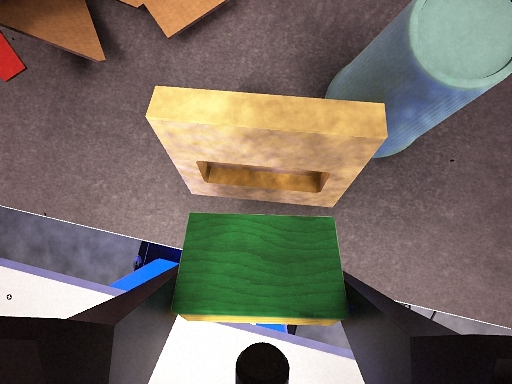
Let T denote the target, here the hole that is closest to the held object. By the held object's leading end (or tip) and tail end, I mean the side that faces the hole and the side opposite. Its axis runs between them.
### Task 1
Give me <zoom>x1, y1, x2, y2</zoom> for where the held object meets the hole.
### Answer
<zoom>100, 80, 370, 350</zoom>
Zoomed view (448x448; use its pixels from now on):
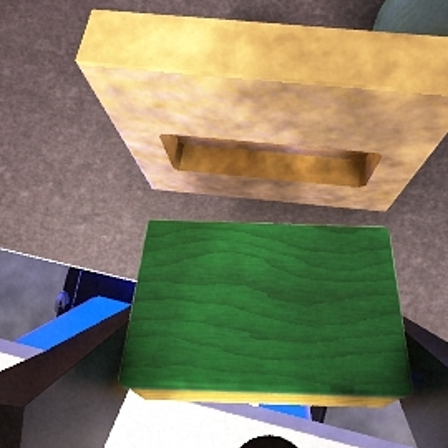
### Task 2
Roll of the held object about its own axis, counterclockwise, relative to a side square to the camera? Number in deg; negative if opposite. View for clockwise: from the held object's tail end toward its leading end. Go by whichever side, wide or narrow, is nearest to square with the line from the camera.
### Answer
-1.2
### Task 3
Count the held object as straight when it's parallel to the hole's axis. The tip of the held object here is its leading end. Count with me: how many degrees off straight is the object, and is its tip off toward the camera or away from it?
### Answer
10.3 degrees, away from the camera.
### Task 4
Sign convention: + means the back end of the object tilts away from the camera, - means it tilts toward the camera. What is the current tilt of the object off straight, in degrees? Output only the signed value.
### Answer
-10.3
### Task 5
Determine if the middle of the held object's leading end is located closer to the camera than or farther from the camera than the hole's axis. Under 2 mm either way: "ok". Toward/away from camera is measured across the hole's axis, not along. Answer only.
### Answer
closer
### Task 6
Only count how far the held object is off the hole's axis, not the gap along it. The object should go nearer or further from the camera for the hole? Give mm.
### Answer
Further, 4 mm.
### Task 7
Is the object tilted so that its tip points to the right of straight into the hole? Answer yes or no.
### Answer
no
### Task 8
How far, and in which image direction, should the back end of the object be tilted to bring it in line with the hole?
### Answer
4.1° to the left
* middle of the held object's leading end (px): (267, 240)
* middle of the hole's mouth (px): (268, 162)
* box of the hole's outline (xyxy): [157, 133, 383, 187]
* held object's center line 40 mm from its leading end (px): (264, 373)
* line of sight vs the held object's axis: 64.1°
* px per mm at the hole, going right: 2.8
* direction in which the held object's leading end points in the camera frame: [0.03, -0.84, 0.54]
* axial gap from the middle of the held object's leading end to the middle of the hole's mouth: 30 mm
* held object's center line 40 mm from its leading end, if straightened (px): (253, 375)
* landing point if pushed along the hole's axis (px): (275, 157)
